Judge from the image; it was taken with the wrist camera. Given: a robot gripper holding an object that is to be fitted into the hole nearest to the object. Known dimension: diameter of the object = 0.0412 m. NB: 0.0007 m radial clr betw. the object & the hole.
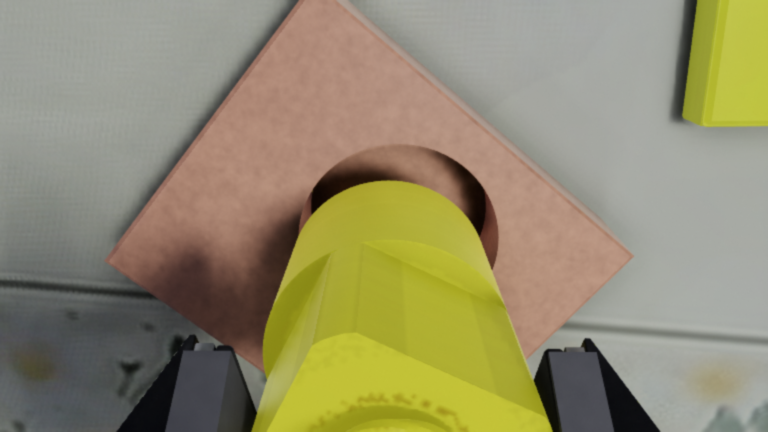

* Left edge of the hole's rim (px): (298, 240)
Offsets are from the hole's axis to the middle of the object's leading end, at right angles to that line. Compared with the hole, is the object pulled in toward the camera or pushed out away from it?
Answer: Pushed out
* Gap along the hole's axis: 0.0028 m
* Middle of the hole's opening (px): (398, 242)
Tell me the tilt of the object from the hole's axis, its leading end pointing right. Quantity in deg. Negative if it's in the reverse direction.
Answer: -0.9
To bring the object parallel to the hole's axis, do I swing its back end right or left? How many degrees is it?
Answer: Left, 0.9 deg
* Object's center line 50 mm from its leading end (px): (389, 414)
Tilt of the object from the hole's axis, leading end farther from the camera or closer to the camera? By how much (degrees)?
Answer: Farther, 0.4 deg
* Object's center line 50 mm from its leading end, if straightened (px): (383, 417)
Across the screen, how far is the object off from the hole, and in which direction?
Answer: 2.0 mm to the left
